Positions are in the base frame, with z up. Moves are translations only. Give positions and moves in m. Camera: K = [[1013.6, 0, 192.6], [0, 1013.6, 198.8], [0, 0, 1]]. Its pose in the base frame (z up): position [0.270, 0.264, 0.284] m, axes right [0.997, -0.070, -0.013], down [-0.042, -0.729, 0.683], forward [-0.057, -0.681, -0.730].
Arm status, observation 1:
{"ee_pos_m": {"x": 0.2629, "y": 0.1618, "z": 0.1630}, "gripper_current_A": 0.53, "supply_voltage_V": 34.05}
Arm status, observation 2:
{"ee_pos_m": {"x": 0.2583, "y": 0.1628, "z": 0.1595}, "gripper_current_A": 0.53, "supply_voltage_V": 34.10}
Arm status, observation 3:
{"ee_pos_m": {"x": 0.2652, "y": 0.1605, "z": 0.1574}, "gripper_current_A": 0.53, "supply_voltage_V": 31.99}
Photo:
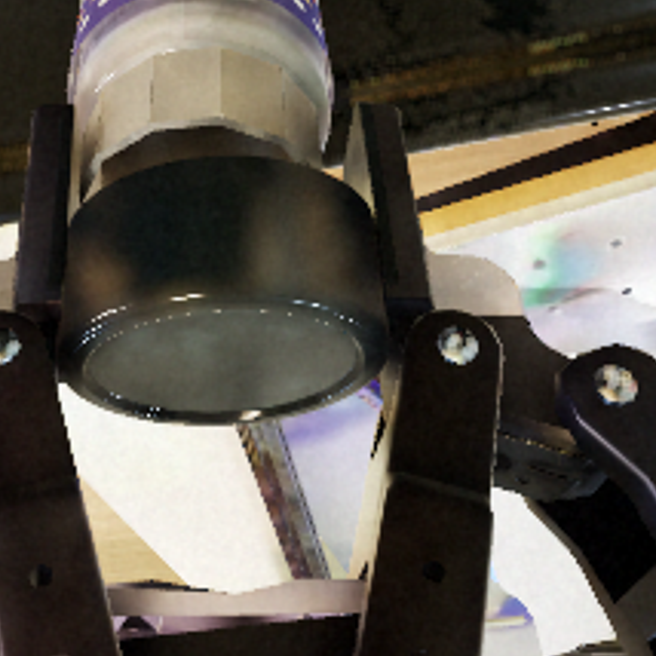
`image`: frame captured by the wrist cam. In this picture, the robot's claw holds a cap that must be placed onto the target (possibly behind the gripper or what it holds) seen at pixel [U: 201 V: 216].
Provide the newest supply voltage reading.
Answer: 31.99 V
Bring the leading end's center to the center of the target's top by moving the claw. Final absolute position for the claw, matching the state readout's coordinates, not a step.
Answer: {"x": 0.2619, "y": 0.1573, "z": 0.1495}
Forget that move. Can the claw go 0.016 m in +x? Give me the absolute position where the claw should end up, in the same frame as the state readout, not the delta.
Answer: {"x": 0.2812, "y": 0.1605, "z": 0.1574}
